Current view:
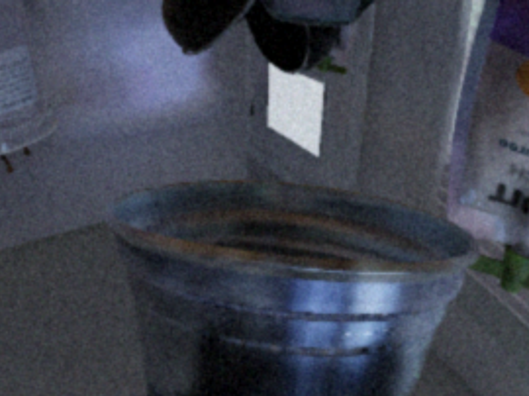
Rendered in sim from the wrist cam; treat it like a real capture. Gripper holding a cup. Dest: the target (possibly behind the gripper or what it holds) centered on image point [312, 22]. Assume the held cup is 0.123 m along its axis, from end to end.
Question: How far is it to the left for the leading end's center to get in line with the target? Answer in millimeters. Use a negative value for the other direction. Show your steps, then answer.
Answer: Leading end at (294, 206), target at (312, 22)
Gap along the axis ≈ 47.4 mm
Pushed straight on, it lands at (304, 22)
Its miss has a component of 7.7 px to the left
Scale that way ≈ 4.63 px/mm
Offset = 7.7 / 4.63 = 1.7 mm
Answer: -1.7
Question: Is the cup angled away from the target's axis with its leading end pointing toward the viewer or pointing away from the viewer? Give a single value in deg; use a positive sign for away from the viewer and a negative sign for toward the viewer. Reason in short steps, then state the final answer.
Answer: Leading end at (294, 206)
50 mm back along its center line: (277, 375)
If it were straight, that would be at (280, 347)
The difference has a component of 32.1 px toward the viewer
At about 2.27 px/mm, that's 32.1 / 2.27 = 14.1 mm
Its rear end leans asin(14.1 / 50) = 16° that way, so its leading end points away from the viewer
Answer: 16
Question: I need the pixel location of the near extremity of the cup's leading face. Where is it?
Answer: (287, 257)
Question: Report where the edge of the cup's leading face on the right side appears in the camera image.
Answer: (471, 232)
